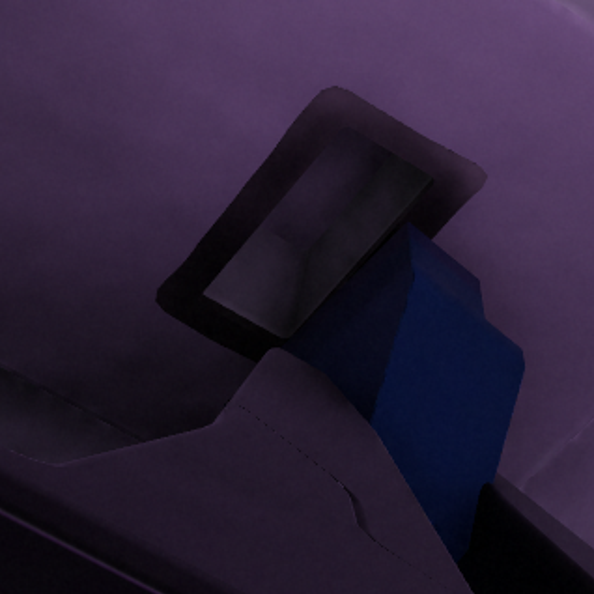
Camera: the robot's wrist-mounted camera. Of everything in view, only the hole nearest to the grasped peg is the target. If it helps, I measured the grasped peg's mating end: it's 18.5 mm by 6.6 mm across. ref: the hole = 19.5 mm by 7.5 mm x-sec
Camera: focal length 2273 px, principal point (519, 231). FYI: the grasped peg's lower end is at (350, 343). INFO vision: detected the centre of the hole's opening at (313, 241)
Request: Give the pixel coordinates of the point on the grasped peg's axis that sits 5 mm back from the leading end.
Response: (352, 380)
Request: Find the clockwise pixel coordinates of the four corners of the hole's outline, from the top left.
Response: (344, 122), (439, 179), (284, 350), (193, 300)
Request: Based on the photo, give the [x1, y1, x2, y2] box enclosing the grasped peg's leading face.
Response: [222, 221, 480, 459]
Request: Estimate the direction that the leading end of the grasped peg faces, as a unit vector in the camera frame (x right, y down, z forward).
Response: [-0.09, -0.44, 0.89]
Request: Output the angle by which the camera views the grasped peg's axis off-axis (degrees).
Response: 29
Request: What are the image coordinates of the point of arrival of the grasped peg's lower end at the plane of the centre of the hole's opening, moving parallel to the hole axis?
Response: (360, 289)
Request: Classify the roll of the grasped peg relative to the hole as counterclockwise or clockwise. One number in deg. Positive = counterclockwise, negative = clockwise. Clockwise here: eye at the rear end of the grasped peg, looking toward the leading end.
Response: -8
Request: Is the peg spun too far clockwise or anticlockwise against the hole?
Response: clockwise
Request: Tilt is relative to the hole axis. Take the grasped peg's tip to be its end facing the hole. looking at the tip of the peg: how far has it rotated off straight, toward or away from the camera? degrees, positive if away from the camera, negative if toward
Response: +14°
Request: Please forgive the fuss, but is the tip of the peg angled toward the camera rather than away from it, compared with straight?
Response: No
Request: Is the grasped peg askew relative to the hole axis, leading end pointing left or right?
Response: Left
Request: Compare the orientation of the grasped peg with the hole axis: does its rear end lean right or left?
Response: Right
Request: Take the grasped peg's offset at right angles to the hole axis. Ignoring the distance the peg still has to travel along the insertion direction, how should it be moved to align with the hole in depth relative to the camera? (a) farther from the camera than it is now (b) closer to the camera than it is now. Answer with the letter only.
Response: b
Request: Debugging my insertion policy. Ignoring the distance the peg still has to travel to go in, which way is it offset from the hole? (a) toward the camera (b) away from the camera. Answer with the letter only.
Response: b
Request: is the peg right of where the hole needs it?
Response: yes
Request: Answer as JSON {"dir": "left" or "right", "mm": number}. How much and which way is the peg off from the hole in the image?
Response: {"dir": "right", "mm": 4}
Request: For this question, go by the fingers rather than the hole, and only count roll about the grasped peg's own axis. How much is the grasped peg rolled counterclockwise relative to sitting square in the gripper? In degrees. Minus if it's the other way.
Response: -8
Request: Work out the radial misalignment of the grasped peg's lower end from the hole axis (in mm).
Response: 5
